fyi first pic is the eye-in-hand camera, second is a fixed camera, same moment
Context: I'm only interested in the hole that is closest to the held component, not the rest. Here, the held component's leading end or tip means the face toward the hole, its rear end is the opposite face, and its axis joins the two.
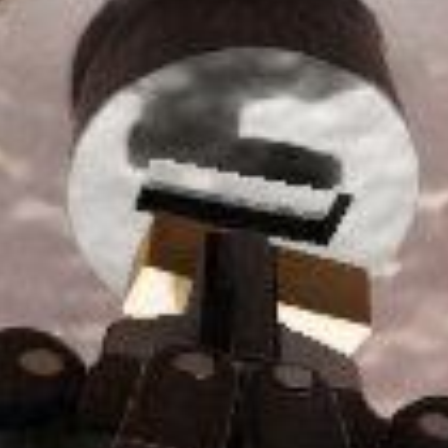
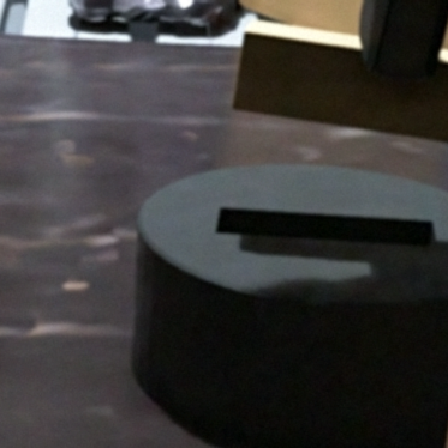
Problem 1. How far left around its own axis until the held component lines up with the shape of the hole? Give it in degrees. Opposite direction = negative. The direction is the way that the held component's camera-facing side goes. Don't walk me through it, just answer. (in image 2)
-3
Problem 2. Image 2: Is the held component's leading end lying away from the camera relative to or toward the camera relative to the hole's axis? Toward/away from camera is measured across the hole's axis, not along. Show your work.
Image 2: leading end at [342, 120], hole at [325, 226]
Image 1: leading end at [251, 262], hole at [244, 203]
Let g be the gap along the axis, d the offset away from image 2's camera, and s the offset to the right in image 2
s ≈ 1.1 mm
In image 2 it looks 20.2 mm out along the axis: 0.93 g + 0.36 d = 20.2
In image 1 it looks 11.0 mm out along the axis: 0.6 g + 0.72 d - 0.35 s = 11.0
Solving: g = 23.0 mm, d = -3.4 mm
=> Toward
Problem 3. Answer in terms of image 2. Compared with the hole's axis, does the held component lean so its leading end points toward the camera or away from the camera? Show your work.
If it were straight, the held component would be seen about 72° from end-on
It's seen about 78° from end-on
Its rear end leans 78 - 72 = 6° away from the camera, so its leading end points toward the camera
=> Toward
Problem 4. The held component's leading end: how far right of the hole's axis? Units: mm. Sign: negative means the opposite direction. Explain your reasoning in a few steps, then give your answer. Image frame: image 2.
Leading end at [342, 120], hole at [325, 226]
Gap along the axis ≈ 23.1 mm
Pushed straight in, it lands at [330, 234]
Its miss has a component of 5.5 px right
Scale that way ≈ 5.18 px/mm
Offset = 5.5 / 5.18 = 1.1 mm
=> 1.1
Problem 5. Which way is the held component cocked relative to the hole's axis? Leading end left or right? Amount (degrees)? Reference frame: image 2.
Left, 4 degrees
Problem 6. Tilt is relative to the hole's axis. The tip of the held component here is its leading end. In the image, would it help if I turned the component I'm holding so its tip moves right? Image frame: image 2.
Yes
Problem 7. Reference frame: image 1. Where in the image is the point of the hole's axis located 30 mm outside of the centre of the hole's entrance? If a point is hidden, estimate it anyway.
[251, 303]
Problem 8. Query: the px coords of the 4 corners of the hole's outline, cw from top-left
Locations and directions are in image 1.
[149, 155], [354, 195], [332, 247], [133, 209]
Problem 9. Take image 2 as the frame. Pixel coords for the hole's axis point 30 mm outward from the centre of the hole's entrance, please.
[341, 78]
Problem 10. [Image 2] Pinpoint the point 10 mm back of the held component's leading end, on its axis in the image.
[352, 67]
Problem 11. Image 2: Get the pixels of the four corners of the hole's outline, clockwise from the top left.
[215, 206], [432, 220], [441, 247], [215, 233]
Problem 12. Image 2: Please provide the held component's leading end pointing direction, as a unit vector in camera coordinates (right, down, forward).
[-0.14, 0.93, 0.34]
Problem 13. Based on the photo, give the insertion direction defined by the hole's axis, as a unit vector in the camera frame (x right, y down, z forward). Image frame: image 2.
[-0.06, 0.90, 0.43]
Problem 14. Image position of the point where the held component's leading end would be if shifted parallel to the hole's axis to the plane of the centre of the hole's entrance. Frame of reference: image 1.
[246, 189]
